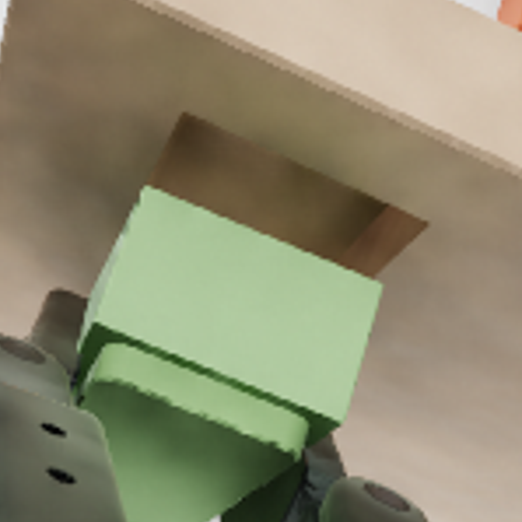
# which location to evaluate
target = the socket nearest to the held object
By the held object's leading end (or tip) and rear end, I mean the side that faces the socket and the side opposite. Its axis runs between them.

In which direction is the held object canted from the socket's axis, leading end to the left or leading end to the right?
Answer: left
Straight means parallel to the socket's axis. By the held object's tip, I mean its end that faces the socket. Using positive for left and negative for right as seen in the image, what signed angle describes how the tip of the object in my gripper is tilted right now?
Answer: 2°
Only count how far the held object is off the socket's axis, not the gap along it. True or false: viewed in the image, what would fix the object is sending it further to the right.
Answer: True
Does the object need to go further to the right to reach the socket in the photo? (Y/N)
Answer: Y
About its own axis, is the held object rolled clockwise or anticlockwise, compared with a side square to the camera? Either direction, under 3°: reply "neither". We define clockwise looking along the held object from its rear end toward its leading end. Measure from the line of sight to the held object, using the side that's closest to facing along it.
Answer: clockwise
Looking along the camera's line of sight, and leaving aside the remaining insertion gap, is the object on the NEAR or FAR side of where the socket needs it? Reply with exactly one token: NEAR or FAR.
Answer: FAR
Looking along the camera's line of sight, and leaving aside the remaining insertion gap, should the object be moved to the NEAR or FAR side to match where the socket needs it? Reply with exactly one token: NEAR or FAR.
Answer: NEAR
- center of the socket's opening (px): [229, 271]
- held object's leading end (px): [195, 326]
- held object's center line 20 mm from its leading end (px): [152, 448]
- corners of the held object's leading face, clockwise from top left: [145, 184], [385, 284], [230, 424], [59, 355]
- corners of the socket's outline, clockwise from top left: [182, 110], [431, 223], [261, 383], [86, 306]
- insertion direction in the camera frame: [0.35, -0.87, 0.35]
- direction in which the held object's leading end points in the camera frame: [0.32, -0.88, 0.35]
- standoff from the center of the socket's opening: 9 mm
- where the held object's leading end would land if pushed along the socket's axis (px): [214, 275]
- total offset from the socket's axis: 3 mm
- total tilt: 2°
